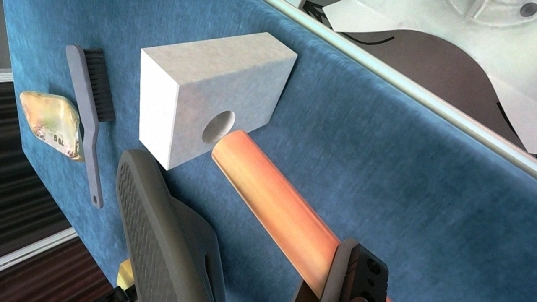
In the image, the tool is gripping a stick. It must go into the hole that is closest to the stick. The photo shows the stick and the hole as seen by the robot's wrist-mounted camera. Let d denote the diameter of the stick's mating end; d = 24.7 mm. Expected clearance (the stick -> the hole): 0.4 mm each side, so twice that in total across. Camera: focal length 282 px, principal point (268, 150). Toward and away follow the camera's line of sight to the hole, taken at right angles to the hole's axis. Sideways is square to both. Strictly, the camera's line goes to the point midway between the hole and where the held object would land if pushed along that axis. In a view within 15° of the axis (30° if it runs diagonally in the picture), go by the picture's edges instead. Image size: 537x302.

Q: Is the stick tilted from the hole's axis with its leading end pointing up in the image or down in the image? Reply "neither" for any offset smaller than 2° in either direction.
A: Up
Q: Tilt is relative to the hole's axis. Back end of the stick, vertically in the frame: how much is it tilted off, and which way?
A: 6°, down
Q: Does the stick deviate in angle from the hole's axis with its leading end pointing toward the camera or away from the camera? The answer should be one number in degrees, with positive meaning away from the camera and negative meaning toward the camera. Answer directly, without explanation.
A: 2
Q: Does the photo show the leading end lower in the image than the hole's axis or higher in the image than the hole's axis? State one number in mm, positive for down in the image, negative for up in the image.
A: 3.3
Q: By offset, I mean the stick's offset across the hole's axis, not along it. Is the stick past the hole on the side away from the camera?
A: No
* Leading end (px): (229, 144)
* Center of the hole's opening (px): (219, 127)
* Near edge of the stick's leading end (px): (221, 137)
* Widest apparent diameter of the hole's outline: 42 px
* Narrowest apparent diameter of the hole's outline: 20 px
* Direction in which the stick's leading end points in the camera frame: [-0.61, -0.70, 0.36]
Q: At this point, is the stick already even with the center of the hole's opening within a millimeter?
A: No
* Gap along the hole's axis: 14.1 mm
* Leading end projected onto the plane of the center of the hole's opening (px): (213, 129)
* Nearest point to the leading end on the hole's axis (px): (234, 142)
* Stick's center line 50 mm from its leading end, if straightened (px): (291, 205)
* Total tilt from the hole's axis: 6°
